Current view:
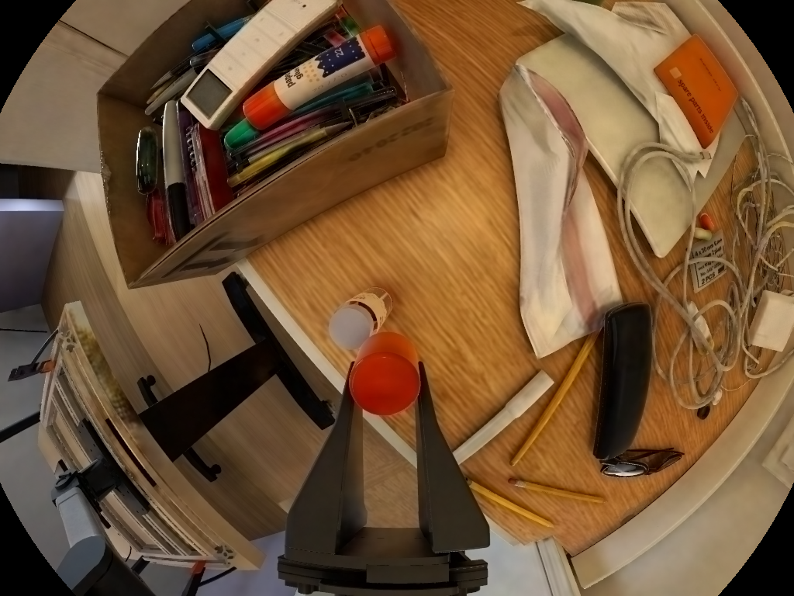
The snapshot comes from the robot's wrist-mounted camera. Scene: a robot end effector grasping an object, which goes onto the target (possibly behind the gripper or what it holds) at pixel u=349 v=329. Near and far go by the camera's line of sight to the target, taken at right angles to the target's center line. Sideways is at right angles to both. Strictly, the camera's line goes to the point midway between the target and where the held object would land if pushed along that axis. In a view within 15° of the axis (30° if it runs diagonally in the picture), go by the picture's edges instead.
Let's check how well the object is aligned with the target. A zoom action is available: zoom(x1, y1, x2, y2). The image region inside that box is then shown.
zoom(310, 230, 550, 470)
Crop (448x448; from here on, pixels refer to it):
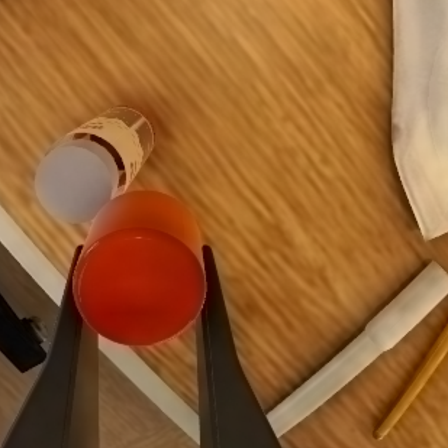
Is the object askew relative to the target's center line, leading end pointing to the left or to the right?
left
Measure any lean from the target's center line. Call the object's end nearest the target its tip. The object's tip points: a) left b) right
a
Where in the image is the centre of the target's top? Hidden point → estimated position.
(72, 185)
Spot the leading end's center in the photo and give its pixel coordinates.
(144, 242)
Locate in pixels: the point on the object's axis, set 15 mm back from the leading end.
(143, 268)
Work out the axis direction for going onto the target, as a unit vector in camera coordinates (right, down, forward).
[0.09, -0.16, 0.98]
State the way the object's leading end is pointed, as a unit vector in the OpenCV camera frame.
[-0.01, -0.17, 0.99]
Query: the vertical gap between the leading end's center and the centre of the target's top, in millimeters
17.6 mm
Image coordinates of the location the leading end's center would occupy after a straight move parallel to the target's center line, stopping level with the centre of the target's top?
(152, 219)
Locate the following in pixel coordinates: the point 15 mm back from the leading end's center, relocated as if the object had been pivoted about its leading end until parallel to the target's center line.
(136, 267)
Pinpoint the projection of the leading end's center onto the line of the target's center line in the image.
(55, 203)
